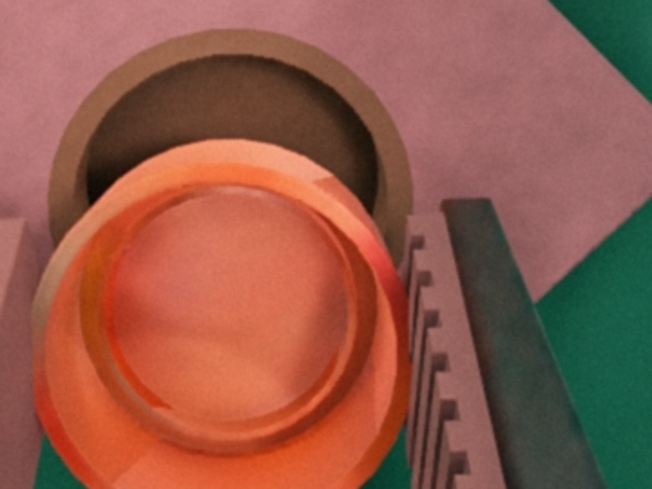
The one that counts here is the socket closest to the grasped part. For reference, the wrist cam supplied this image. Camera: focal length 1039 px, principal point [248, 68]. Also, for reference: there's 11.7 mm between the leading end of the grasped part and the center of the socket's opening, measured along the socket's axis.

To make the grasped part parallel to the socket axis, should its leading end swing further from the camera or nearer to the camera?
Nearer
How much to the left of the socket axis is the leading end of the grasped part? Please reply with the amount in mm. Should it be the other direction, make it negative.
0
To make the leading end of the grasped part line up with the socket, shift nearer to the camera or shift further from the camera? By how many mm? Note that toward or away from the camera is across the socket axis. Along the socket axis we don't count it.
6 mm nearer
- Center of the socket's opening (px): [230, 207]
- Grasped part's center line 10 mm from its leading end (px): [226, 334]
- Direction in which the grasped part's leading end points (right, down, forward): [0.00, -0.06, 1.00]
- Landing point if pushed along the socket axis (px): [230, 256]
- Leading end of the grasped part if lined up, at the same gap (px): [228, 248]
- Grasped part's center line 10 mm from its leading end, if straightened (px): [226, 350]
